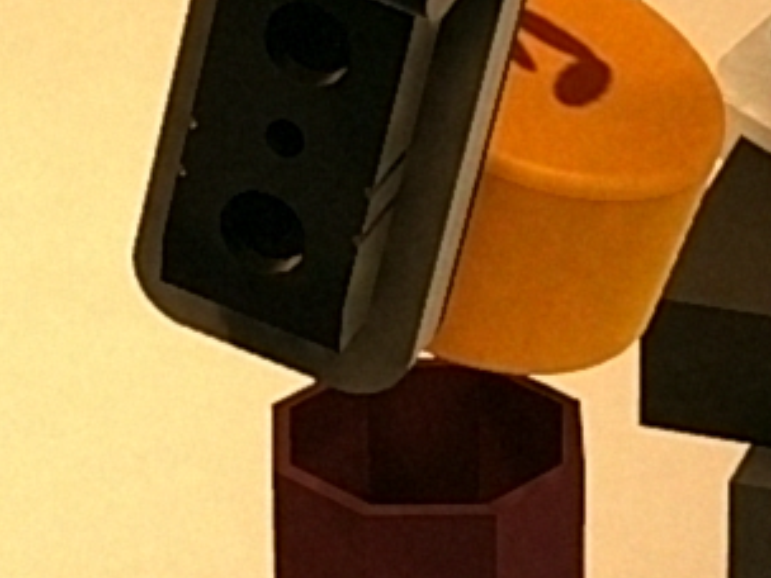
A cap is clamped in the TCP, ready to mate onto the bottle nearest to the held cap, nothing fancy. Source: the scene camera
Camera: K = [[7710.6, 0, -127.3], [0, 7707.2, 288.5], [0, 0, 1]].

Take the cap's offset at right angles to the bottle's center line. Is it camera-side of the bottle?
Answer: Yes.
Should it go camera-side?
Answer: No.
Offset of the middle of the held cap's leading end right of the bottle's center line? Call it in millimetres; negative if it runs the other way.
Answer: 2.2
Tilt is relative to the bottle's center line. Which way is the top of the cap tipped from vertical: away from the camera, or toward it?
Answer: toward
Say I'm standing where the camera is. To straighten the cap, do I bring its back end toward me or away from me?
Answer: Away
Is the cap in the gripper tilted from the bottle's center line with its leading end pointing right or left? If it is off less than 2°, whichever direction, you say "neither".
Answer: Left
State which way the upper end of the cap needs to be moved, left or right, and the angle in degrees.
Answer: Left, 20 degrees
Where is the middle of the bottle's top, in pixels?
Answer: [427, 434]
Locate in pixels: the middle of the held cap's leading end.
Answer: [456, 244]
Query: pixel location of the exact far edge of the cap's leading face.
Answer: [462, 129]
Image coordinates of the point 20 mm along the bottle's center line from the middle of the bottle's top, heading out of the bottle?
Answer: [426, 199]
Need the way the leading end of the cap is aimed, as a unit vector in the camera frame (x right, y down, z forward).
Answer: [-0.29, 0.76, 0.58]
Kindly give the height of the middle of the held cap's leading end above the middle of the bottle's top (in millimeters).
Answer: 16.9
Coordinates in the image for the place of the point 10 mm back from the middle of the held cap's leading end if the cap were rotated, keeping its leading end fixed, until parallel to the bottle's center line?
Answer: [455, 124]
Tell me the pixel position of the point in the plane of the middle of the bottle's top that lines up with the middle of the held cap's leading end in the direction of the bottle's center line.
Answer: [456, 441]
